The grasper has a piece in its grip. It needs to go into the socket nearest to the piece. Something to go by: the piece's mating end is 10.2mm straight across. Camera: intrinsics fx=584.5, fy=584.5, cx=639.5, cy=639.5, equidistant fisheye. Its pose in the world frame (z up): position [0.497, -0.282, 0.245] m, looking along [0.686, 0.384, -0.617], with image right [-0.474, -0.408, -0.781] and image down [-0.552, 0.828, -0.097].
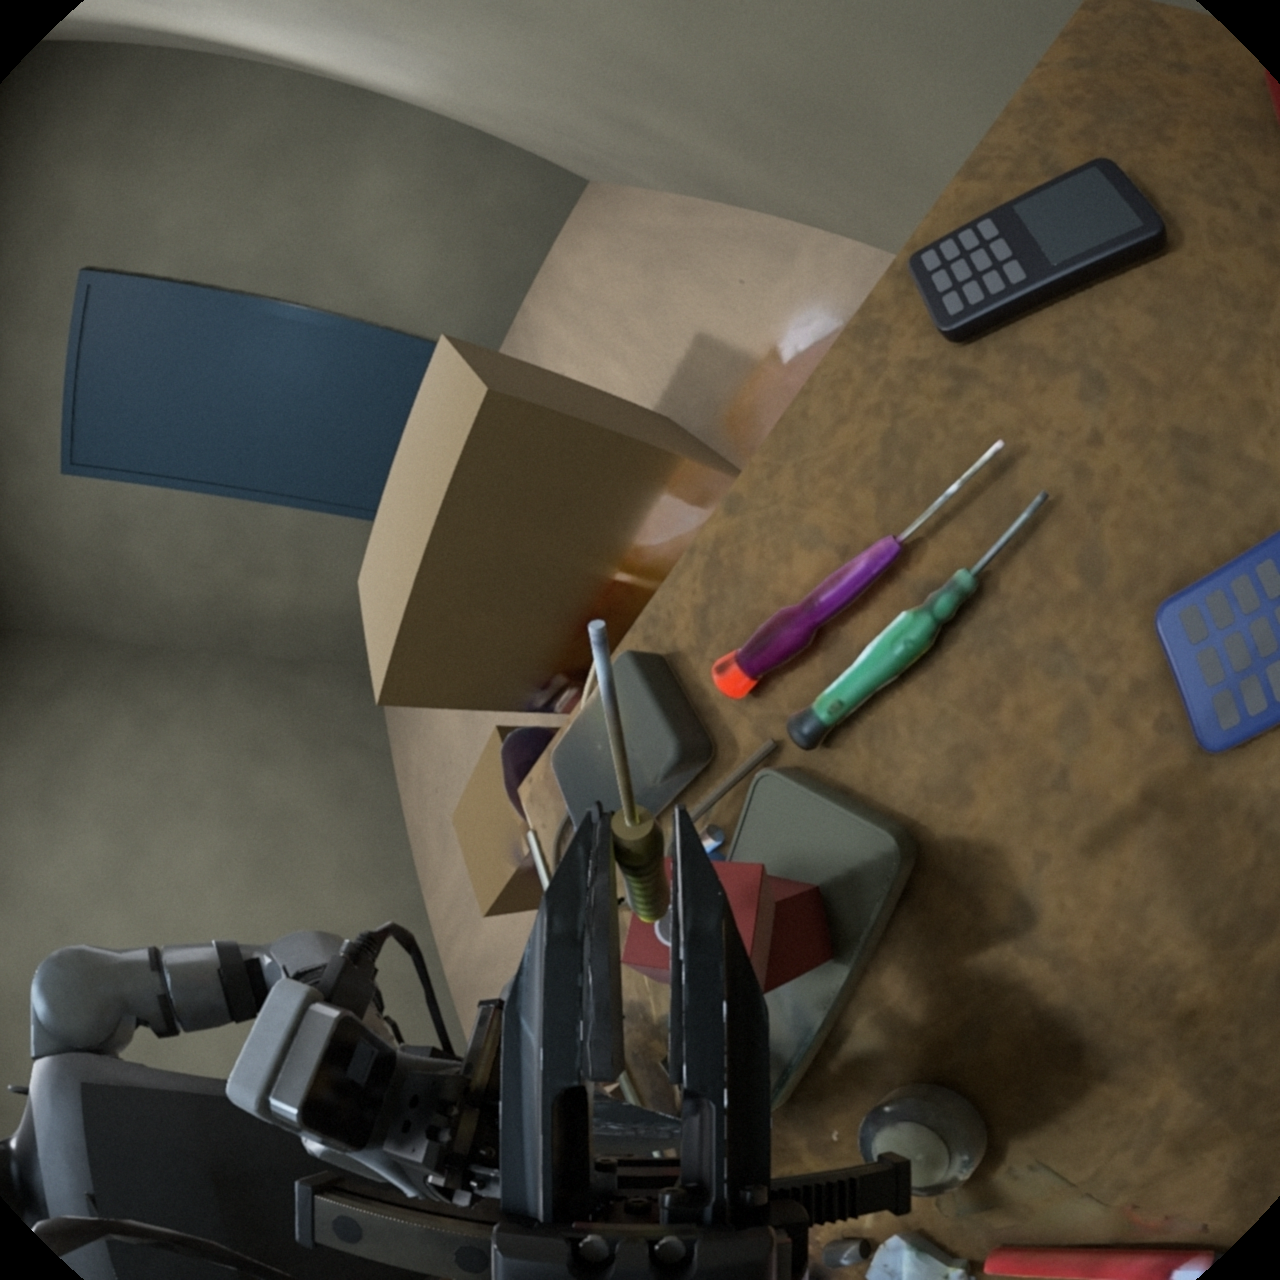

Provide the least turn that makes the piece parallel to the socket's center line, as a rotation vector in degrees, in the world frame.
[-12, -2, -2]
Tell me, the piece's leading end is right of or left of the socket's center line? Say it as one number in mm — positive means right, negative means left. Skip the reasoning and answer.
0.7
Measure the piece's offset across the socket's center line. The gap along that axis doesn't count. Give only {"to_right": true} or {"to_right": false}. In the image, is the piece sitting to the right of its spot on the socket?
{"to_right": true}
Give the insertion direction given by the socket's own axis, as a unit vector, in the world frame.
[0.00, 0.69, -0.72]
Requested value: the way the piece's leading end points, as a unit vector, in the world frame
[-0.04, 0.83, -0.55]
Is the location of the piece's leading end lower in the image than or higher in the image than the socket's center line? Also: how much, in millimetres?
3.1 mm lower
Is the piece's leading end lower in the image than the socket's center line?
Yes
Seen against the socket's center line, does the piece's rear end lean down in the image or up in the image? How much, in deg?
8° up
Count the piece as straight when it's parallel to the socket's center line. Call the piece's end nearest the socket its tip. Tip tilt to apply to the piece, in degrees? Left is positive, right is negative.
-10°
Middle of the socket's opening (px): [677, 924]
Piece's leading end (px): [652, 907]
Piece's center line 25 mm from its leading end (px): [641, 860]
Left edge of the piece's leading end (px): [634, 907]
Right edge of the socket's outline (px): [697, 923]
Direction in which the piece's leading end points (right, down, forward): [0.11, 0.77, 0.63]
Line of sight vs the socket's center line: 19°
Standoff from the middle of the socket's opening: 31.5 mm
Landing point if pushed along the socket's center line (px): [680, 934]
